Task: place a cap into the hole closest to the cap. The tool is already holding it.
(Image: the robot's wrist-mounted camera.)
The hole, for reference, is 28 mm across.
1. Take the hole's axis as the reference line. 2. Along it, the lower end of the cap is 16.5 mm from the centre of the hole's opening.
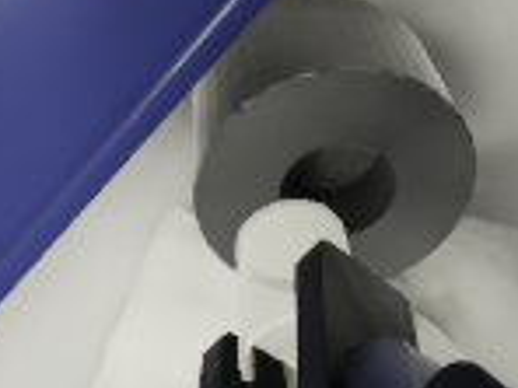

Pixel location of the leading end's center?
(290, 239)

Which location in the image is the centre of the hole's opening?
(338, 191)

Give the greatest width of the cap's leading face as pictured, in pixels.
108 px

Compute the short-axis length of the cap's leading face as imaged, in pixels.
80 px

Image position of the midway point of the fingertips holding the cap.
(308, 324)

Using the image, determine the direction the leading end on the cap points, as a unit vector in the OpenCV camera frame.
[-0.12, -0.45, 0.89]

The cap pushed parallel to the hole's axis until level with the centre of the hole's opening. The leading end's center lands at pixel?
(282, 187)

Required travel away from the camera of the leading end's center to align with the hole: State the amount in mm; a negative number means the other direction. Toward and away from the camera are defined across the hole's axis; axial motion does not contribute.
4.9
